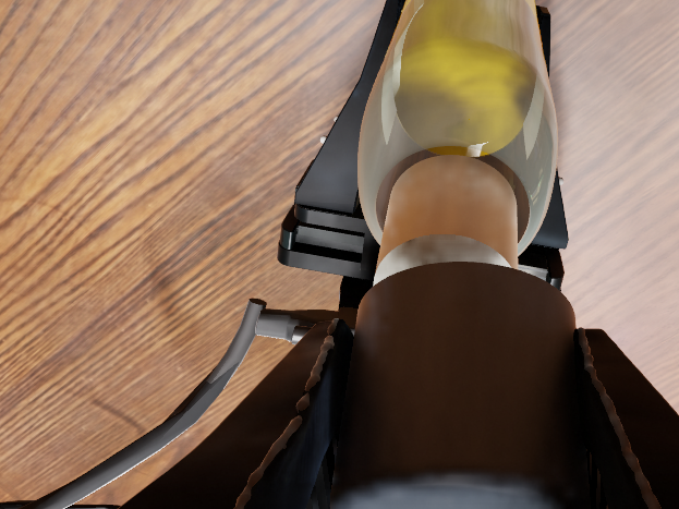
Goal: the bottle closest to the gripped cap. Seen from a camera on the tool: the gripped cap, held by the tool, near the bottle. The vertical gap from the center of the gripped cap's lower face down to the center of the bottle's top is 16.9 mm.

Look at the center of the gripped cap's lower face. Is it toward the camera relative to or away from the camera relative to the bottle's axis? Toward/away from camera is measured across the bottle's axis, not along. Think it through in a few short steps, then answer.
Leading end at (466, 323), bottle at (445, 295)
Gap along the axis ≈ 16.9 mm
Pushed straight on, it lands at (469, 247)
Its miss has a component of 49.4 px toward the camera
Scale that way ≈ 4.38 px/mm
Offset = 49.4 / 4.38 = 11.3 mm
Final answer: Toward
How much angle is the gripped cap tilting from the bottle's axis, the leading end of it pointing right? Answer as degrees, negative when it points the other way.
-1
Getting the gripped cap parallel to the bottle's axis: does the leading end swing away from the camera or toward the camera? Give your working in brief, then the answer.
If it were straight, the gripped cap would be seen about 46° from end-on
It's seen about 61° from end-on
Its back end leans 61 - 46 = 15° away from the camera, so its leading end points toward the camera
Final answer: Away
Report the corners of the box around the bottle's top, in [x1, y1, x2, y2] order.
[373, 238, 518, 347]
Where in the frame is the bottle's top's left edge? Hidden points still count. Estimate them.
(371, 290)
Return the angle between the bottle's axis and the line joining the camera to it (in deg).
44
